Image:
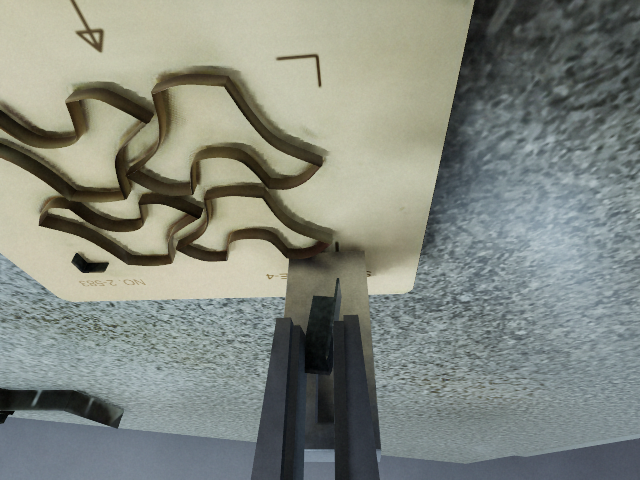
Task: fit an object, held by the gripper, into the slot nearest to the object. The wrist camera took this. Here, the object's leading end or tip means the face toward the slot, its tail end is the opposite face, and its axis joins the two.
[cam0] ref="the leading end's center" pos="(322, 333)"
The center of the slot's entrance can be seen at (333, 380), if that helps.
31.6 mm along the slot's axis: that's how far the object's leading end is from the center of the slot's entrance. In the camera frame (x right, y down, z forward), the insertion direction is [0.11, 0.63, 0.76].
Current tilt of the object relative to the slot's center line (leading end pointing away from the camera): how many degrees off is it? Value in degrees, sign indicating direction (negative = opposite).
-1
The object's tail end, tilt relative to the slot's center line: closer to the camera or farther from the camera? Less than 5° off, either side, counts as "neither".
neither
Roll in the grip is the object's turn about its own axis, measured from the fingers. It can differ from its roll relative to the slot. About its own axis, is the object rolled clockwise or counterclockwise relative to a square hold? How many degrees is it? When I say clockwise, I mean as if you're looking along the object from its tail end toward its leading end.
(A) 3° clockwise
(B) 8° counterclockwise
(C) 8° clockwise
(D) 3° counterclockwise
C
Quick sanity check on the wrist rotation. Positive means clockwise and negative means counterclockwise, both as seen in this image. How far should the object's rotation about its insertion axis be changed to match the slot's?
-8°
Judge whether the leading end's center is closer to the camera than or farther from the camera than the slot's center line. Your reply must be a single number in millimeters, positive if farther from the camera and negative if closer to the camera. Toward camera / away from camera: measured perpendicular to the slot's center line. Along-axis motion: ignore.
3.8
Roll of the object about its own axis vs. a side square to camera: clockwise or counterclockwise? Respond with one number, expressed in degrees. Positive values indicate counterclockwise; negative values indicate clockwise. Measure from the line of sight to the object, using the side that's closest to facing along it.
-22
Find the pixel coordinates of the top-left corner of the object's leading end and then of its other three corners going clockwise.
(313, 296), (341, 298), (332, 376), (299, 372)
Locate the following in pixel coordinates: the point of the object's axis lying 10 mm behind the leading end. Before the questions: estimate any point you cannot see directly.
(318, 317)
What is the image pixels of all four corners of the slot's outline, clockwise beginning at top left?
(316, 343), (349, 342), (352, 422), (314, 422)
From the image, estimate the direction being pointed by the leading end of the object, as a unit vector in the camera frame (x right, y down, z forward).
[0.11, 0.64, 0.76]
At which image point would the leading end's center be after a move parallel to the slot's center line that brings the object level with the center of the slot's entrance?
(331, 369)
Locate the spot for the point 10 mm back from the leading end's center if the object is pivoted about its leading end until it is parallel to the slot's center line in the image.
(318, 317)
